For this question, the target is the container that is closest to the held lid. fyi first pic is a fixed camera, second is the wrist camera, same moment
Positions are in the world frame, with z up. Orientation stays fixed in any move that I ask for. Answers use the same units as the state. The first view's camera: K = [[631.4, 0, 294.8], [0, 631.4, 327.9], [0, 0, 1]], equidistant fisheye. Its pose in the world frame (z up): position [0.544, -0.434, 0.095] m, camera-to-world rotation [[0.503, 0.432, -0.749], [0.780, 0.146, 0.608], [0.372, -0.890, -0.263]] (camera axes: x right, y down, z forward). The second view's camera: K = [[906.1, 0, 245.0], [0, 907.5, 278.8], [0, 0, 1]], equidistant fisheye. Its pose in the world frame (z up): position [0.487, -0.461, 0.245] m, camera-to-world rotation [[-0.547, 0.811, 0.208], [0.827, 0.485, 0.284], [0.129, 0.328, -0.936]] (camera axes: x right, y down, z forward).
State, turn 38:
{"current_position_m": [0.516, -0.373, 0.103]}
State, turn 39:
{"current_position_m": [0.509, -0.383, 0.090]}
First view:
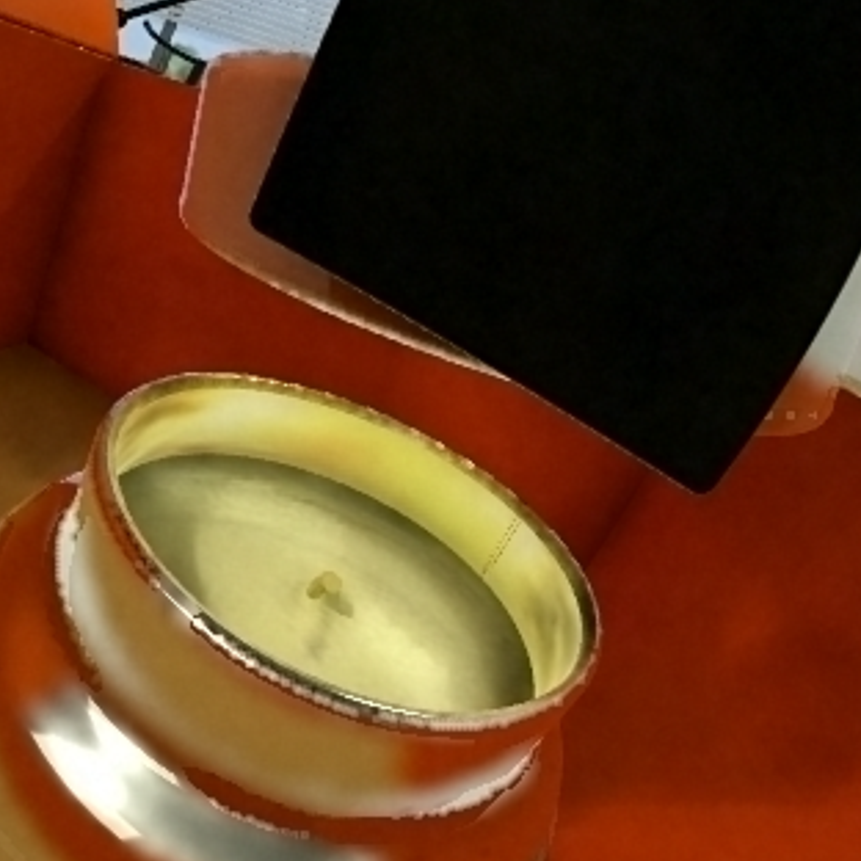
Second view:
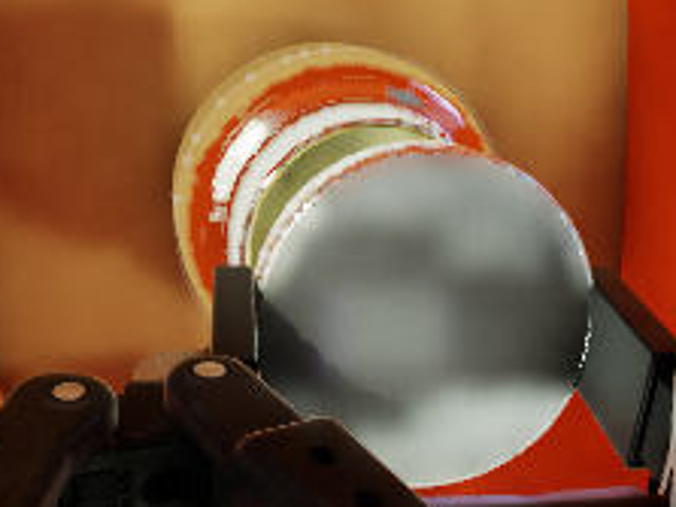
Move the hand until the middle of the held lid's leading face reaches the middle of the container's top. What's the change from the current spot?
[-0.001, -0.002, -0.028]
